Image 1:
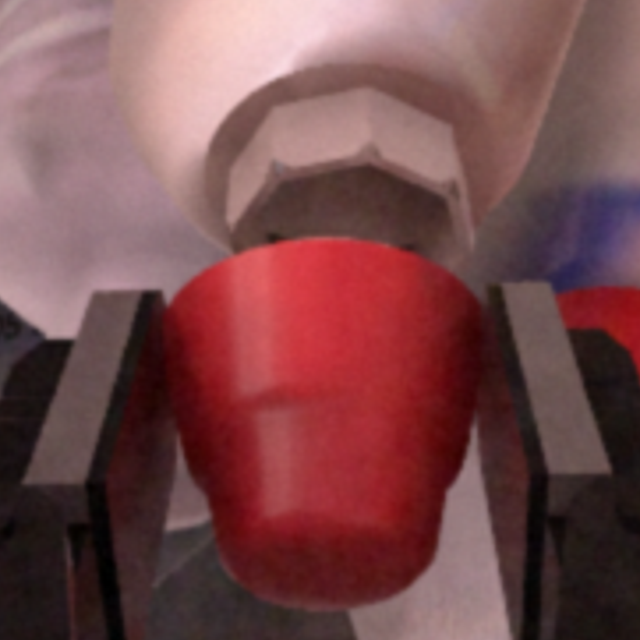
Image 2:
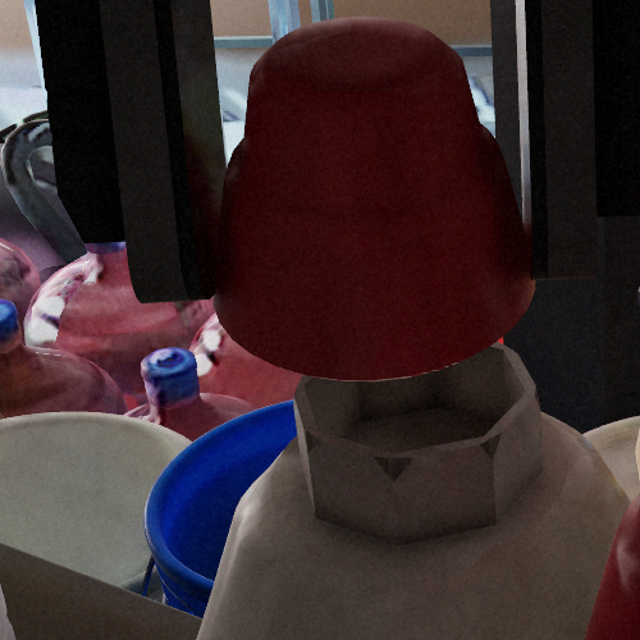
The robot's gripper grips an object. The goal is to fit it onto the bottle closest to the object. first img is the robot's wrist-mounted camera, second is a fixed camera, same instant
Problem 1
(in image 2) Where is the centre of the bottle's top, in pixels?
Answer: (415, 388)
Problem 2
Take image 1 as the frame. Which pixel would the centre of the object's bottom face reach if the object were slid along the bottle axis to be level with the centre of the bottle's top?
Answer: (323, 247)
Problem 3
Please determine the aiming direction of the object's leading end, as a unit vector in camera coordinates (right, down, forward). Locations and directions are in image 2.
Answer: [-0.03, 0.80, 0.61]
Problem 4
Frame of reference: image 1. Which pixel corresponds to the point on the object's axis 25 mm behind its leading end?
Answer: (327, 545)
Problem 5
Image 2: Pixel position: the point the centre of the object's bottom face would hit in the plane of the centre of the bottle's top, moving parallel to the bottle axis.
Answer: (386, 388)
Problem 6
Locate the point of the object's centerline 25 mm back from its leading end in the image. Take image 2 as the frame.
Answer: (358, 82)
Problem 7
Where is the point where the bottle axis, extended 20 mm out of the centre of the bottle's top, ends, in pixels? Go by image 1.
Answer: (355, 382)
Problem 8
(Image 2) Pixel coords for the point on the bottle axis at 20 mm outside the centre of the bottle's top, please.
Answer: (403, 232)
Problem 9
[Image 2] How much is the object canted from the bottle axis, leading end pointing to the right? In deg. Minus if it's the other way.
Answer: -0.1
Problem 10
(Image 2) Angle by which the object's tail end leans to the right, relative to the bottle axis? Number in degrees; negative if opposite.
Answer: 0.1
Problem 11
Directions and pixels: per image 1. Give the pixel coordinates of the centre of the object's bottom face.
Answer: (323, 334)
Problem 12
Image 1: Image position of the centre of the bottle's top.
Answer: (352, 248)
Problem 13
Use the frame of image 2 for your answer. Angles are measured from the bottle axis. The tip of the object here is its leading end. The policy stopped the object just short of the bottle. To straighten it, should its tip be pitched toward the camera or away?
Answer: Its tip should be pitched toward the camera.
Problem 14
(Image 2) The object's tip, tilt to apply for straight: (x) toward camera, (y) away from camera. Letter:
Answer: x
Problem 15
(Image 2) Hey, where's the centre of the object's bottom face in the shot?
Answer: (377, 286)
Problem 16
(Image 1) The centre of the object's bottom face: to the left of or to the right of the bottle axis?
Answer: Left
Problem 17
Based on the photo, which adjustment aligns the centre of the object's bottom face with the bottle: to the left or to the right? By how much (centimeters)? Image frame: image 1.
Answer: Right, 0.33 cm
